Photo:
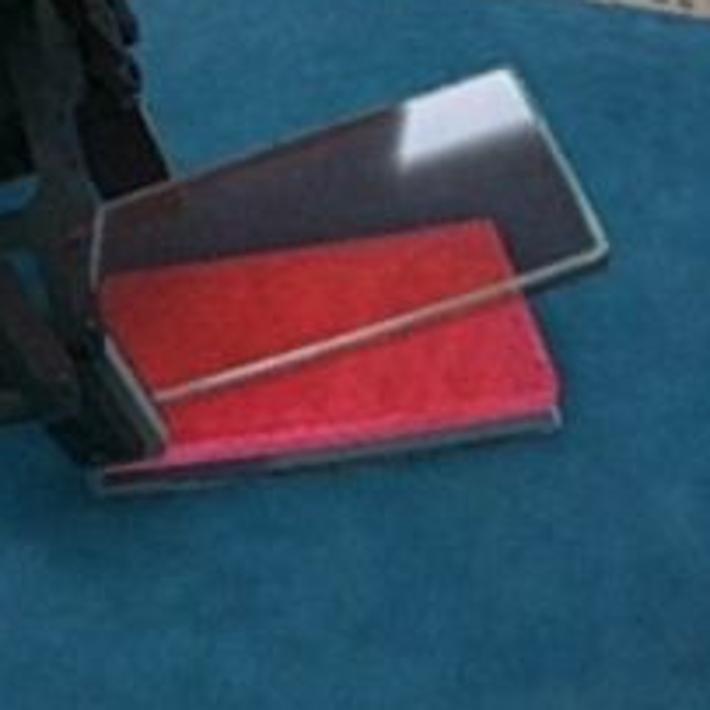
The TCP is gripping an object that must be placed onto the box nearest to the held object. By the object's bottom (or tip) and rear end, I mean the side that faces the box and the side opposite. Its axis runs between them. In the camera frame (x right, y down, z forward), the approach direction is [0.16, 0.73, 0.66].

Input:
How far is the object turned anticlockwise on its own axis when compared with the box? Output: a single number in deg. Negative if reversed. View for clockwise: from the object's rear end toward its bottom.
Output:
-1
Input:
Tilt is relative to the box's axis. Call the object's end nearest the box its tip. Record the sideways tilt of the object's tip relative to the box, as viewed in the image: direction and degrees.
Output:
Right, 16°
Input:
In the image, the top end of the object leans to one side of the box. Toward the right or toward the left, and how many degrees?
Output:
Toward the left, 16°
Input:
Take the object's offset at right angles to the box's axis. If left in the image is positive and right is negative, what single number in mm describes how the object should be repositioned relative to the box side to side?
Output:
+3.3 mm
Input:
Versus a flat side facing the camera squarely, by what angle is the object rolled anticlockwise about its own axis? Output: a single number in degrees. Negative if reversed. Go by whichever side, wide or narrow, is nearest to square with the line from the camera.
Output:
-11
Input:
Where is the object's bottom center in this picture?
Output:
[319, 237]
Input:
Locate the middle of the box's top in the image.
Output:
[314, 327]
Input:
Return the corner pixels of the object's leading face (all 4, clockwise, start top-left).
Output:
[108, 219], [510, 69], [619, 265], [85, 436]
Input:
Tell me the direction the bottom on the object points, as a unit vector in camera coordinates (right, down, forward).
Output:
[0.43, 0.68, 0.59]
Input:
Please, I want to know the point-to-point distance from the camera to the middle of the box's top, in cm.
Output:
23.3 cm
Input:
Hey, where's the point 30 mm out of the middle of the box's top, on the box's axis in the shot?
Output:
[307, 248]
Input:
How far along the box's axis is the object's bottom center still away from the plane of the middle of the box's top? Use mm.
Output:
33.8 mm
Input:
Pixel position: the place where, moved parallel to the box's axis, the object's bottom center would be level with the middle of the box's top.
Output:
[326, 328]
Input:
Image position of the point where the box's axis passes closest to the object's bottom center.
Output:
[306, 236]
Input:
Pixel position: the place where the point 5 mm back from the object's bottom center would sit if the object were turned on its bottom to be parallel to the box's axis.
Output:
[318, 222]
